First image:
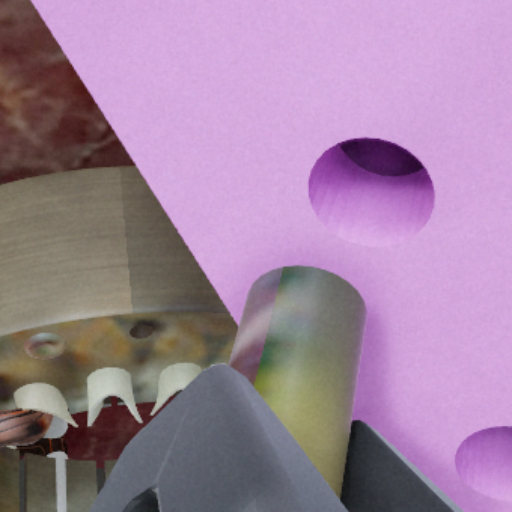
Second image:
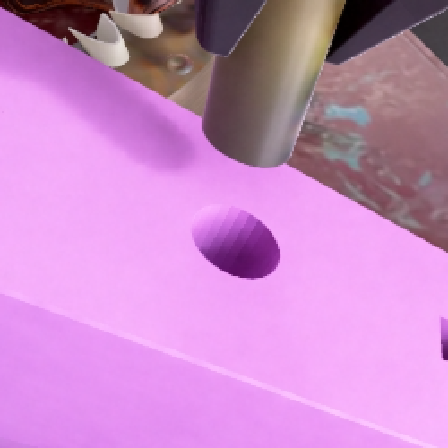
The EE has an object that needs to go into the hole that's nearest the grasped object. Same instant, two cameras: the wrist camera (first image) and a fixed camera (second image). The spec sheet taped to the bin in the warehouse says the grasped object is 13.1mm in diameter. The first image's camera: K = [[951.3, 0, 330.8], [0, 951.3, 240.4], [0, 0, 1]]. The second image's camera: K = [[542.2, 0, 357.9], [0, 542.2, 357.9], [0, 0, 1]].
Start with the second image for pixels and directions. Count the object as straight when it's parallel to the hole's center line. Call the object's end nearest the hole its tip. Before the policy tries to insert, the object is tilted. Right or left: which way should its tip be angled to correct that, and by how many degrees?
Left, 9 degrees
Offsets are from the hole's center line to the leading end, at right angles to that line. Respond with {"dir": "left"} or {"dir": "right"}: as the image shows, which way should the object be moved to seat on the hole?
{"dir": "right"}
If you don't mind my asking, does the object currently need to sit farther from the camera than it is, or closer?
closer
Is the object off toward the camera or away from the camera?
away from the camera
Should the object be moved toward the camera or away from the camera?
toward the camera
